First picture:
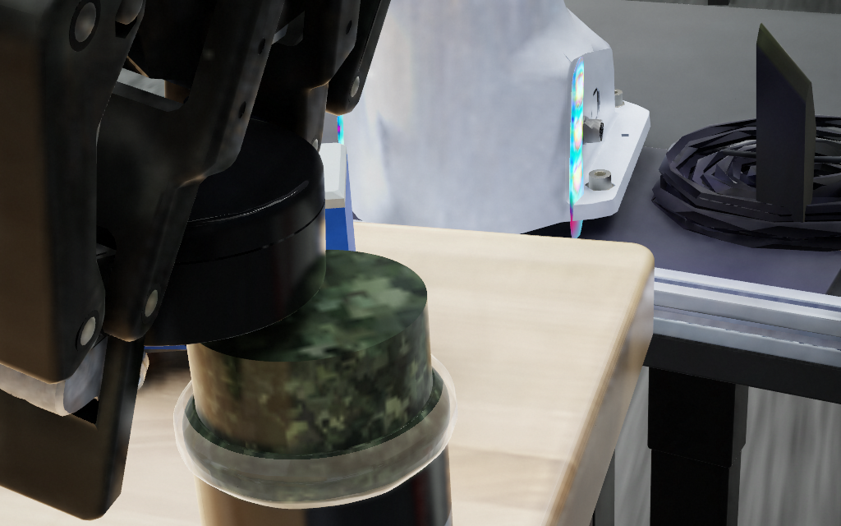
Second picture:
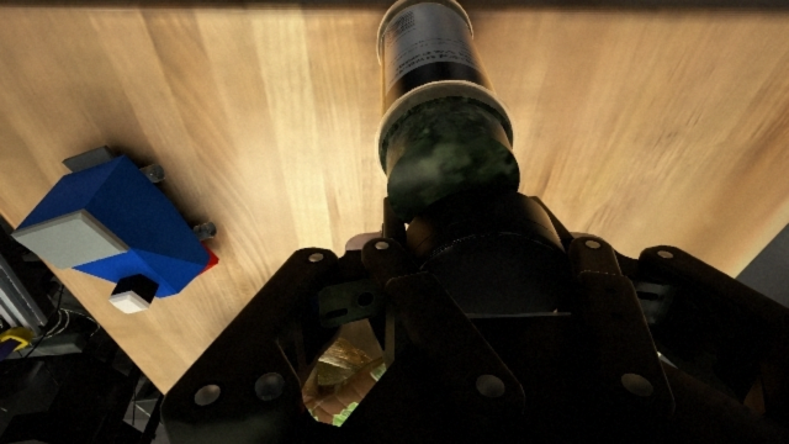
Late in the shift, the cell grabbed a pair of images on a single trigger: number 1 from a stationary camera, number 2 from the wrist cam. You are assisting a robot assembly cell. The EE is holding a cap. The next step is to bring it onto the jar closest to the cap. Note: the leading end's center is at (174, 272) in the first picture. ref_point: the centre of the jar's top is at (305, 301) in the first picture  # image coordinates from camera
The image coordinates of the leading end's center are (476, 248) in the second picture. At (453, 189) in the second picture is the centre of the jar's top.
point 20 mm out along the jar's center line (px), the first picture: (294, 191)
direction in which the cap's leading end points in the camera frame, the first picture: [-0.02, 0.90, 0.44]
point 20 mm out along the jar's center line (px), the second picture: (462, 235)
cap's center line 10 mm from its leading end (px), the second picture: (481, 270)
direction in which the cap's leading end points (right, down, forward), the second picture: [-0.01, -0.64, 0.77]
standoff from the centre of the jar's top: 8 mm
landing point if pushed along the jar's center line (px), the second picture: (472, 231)
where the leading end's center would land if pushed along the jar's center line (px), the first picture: (181, 314)
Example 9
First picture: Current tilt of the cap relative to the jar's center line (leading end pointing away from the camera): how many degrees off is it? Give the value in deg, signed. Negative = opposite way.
1
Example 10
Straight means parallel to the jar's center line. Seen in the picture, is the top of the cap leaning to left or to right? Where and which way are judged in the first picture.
right
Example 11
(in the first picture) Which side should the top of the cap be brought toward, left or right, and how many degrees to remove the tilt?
Left, 4°
